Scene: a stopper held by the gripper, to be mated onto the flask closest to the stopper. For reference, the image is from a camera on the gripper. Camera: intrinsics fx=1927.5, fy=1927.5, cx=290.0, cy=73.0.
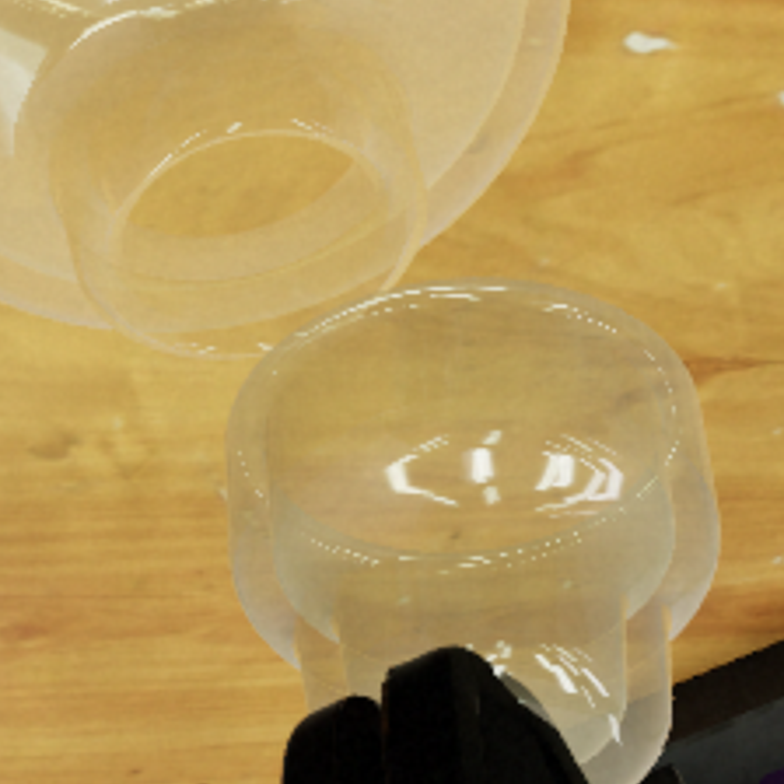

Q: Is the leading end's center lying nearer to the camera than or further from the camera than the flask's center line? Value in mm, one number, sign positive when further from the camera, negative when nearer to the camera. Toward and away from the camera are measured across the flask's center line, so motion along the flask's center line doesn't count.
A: 11.8
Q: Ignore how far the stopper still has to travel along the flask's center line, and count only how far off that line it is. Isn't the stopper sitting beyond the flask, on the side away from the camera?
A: Yes
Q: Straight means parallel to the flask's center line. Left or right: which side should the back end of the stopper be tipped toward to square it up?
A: Right
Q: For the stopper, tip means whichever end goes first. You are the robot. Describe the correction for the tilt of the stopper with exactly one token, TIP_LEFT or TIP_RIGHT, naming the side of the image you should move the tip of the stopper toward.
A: TIP_LEFT
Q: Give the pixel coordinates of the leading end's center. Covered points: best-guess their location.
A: (461, 430)
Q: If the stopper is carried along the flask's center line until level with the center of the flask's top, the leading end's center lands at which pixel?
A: (415, 296)
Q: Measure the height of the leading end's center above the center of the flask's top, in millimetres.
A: 15.4
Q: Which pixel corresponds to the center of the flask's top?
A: (256, 247)
